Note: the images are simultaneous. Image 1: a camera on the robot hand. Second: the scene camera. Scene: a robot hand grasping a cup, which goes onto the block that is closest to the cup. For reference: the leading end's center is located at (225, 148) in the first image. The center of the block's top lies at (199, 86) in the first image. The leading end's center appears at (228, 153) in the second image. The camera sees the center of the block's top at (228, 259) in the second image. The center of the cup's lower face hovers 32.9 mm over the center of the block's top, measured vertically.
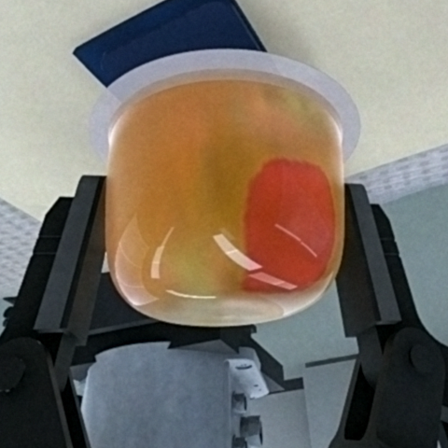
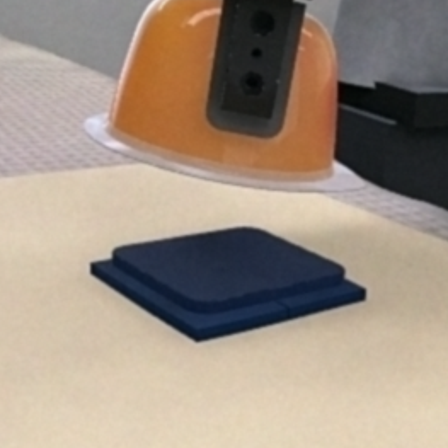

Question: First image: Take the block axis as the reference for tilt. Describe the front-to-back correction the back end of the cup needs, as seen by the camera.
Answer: Leaning toward the camera
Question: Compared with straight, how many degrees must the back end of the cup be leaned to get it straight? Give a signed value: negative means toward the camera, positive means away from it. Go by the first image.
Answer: -8°
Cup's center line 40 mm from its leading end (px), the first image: (223, 278)
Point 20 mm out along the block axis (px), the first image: (196, 121)
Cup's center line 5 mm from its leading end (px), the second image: (230, 138)
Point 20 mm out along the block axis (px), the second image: (230, 200)
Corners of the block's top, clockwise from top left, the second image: (101, 248), (251, 223), (356, 270), (199, 304)
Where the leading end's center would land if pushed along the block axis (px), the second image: (225, 248)
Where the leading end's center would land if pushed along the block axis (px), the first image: (225, 85)
